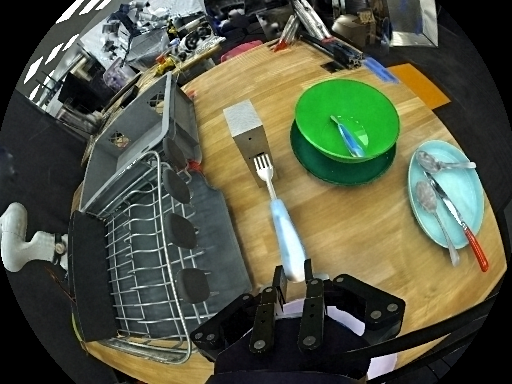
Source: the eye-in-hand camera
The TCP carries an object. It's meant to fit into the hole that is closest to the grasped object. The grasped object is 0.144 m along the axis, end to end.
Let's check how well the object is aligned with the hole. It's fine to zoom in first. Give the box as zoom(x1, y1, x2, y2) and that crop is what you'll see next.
zoom(210, 110, 310, 210)
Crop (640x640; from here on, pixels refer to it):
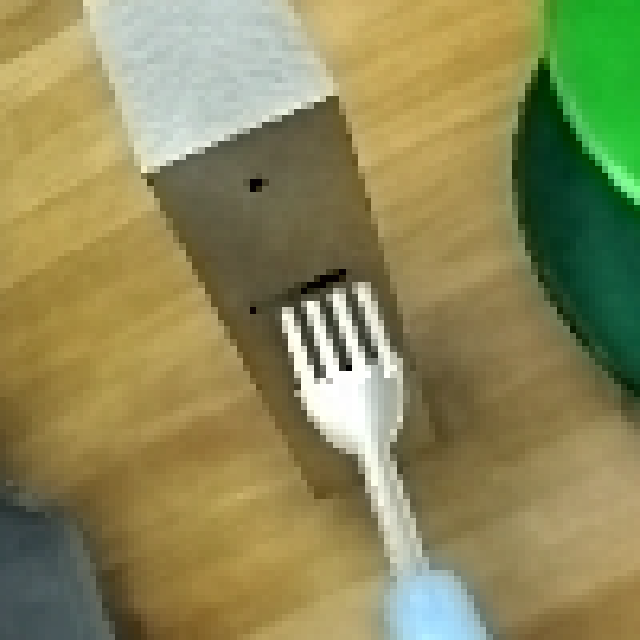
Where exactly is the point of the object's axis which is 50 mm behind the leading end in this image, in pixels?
[405, 546]
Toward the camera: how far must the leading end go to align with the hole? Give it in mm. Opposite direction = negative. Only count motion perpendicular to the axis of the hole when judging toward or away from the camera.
-7.5
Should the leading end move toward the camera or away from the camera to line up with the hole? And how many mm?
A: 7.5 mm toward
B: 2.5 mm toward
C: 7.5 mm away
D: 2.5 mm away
C
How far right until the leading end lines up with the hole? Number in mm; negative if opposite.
-3.8
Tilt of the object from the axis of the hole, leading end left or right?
Right
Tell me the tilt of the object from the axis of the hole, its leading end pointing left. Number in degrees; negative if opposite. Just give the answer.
-4
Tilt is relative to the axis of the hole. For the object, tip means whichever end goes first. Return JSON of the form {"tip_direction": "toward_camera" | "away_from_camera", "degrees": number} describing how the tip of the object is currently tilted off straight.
{"tip_direction": "toward_camera", "degrees": 5}
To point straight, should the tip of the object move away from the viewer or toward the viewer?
away
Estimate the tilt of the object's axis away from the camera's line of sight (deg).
60°
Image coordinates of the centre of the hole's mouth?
[298, 291]
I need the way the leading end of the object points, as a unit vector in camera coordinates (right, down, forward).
[-0.26, -0.90, 0.34]
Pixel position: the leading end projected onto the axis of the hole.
[312, 325]
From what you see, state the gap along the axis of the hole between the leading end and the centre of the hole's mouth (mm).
8.5 mm
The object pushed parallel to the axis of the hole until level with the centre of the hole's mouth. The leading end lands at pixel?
[307, 261]
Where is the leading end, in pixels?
[322, 296]
